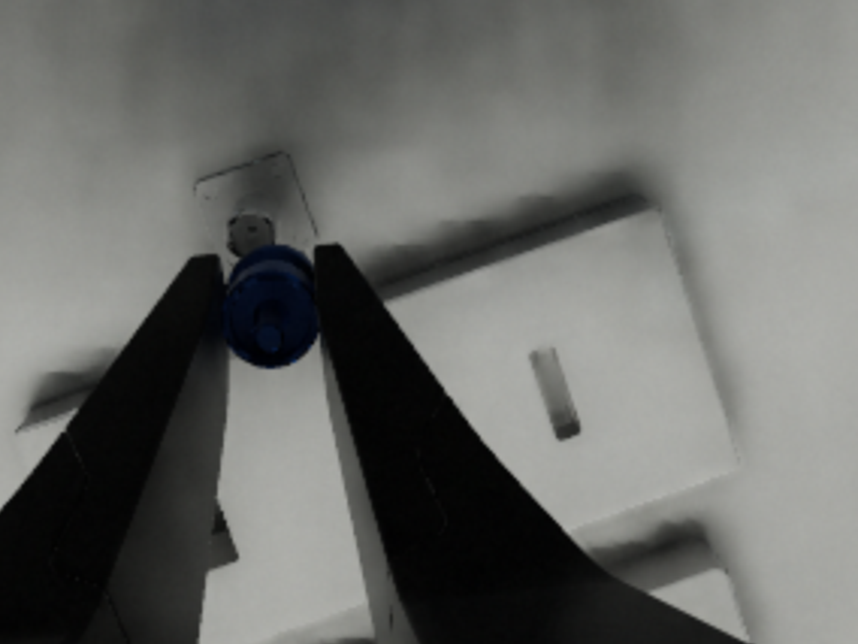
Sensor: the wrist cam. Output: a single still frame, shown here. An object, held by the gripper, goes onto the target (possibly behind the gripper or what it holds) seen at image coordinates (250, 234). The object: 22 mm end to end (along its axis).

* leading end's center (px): x=274, y=290
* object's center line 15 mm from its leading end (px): x=270, y=320
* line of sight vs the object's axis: 15°
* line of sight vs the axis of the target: 14°
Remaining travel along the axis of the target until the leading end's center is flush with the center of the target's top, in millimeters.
Can't tell exactly when looking along the axis: roughly 0 to 7 mm. A look from the side would settle it.
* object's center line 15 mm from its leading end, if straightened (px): x=270, y=324
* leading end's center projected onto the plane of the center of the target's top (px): x=274, y=288
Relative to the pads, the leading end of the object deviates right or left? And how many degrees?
1° left
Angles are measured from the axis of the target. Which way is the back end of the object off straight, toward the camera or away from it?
Toward the camera, by 2°.
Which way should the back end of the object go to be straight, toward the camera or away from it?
Away from the camera, by 2°.
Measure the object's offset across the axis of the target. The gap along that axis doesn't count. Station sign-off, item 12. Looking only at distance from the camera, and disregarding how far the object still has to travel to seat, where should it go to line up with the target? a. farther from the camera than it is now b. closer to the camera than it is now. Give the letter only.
b
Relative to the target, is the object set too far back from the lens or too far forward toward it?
Too far back from the lens, 7.6 mm.
